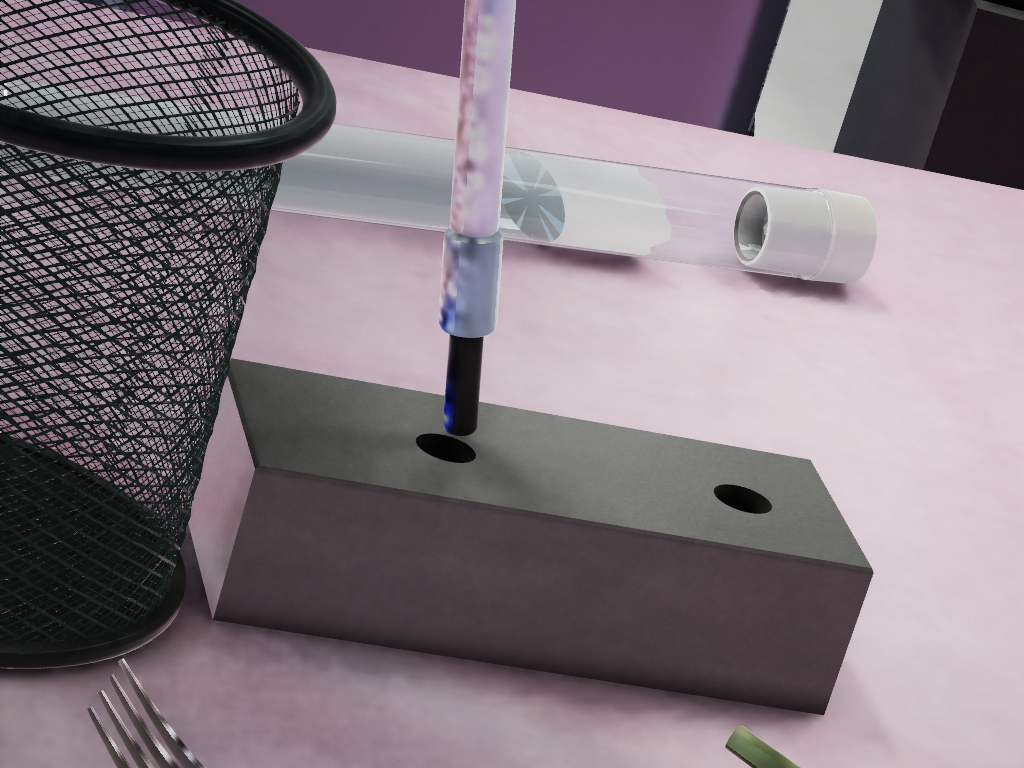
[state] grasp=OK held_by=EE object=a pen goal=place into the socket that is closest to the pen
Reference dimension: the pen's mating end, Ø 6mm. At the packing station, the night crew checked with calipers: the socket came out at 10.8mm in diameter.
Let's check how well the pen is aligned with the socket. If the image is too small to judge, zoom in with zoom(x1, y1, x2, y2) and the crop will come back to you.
zoom(280, 270, 550, 540)
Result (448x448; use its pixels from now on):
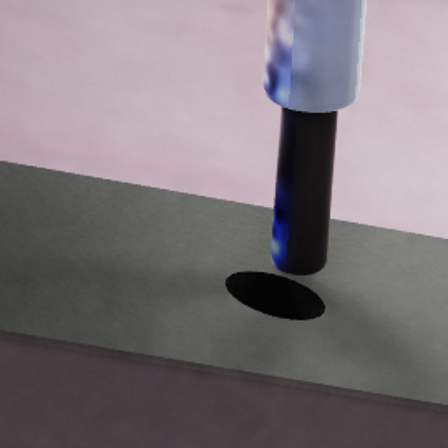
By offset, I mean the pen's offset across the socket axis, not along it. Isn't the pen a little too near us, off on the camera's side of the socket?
No
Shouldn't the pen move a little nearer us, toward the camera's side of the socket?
Yes
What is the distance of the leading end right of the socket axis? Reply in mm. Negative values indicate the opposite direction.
+1.5
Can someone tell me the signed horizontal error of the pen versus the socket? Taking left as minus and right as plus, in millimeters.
+1.5 mm
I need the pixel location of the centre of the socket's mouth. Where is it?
[275, 295]
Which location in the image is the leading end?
[298, 268]
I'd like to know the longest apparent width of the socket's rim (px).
104 px
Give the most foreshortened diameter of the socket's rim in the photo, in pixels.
41 px
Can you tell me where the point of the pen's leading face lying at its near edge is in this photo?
[294, 278]
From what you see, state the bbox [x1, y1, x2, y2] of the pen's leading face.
[269, 257, 326, 279]
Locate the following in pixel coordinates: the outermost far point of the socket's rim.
[281, 276]
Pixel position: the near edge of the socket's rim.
[269, 315]
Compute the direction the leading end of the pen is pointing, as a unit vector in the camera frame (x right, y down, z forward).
[-0.07, 0.93, 0.37]
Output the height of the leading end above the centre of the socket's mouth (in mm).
1.9 mm
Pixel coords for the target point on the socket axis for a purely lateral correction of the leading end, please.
[280, 279]
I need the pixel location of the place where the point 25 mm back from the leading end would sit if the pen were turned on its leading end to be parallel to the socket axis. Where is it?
[361, 55]
